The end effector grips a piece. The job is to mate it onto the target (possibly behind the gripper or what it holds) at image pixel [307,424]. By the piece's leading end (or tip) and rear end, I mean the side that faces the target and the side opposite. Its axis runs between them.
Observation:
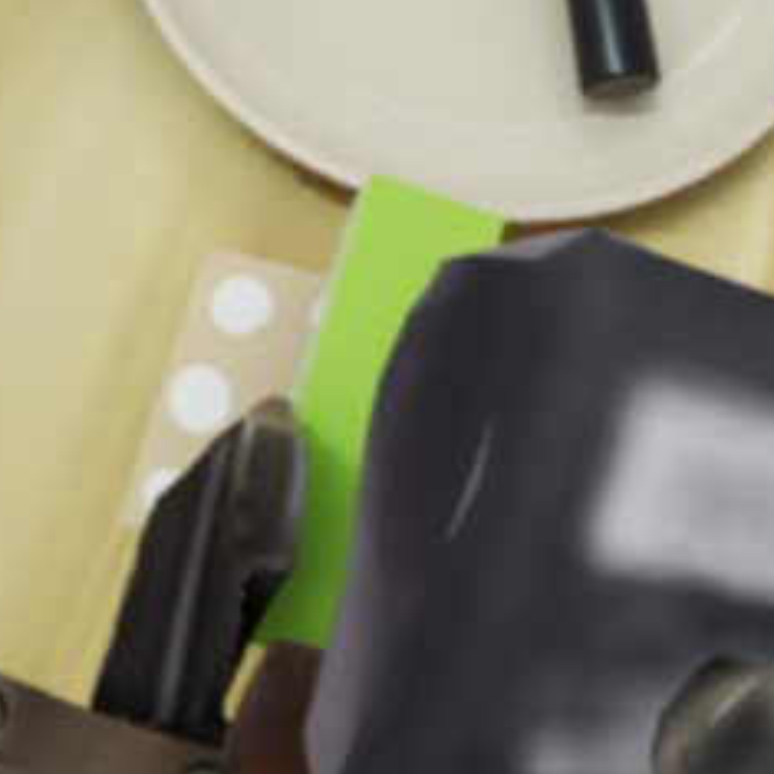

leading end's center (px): [357, 425]
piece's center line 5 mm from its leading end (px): [364, 423]
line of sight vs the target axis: 1°

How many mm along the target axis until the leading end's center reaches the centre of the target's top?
Hard to tell from nearly end-on: about 12 to 31 mm. A look from the side would help.
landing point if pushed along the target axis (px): [354, 425]

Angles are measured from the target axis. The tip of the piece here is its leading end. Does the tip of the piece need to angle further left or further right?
Further right

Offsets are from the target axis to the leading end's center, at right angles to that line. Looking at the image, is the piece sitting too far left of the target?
No

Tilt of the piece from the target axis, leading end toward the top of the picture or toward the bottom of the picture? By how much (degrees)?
down, 4°
